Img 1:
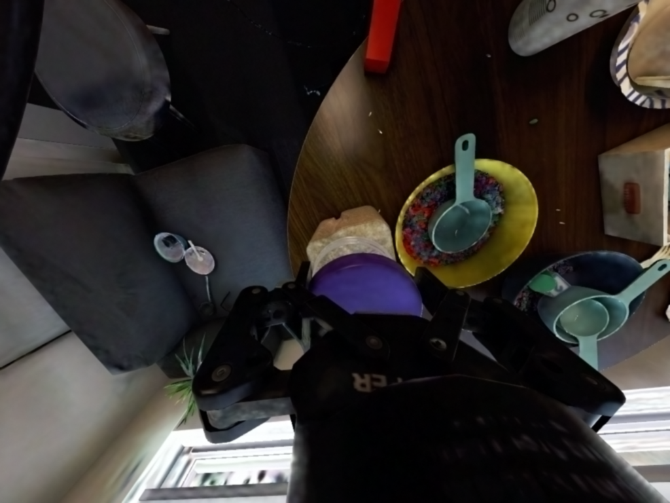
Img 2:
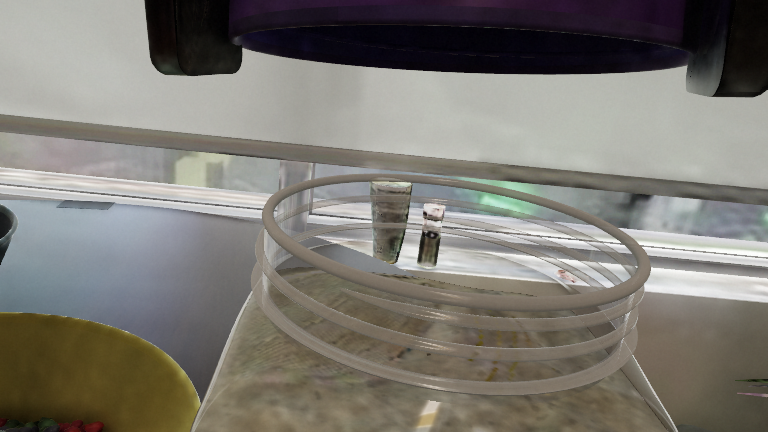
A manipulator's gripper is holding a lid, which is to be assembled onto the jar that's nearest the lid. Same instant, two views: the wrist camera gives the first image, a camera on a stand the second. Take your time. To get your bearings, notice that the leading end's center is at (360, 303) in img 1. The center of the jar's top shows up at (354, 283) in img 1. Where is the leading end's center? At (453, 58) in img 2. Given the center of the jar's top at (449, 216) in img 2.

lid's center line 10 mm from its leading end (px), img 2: (457, 9)
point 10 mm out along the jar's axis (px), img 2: (455, 175)
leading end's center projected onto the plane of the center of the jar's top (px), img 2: (433, 216)
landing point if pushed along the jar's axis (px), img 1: (358, 281)

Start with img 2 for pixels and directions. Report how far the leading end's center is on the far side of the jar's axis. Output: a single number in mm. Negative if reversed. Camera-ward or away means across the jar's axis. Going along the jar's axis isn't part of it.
-1.3

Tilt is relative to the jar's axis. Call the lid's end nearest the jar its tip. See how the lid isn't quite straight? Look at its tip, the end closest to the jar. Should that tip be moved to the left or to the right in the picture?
Left

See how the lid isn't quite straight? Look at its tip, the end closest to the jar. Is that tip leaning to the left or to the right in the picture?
Right

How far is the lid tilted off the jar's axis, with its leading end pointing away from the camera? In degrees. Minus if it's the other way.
-5

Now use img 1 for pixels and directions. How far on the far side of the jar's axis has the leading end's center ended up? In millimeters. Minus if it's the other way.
-1.3

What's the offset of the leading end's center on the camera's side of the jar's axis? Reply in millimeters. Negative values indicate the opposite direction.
1.3
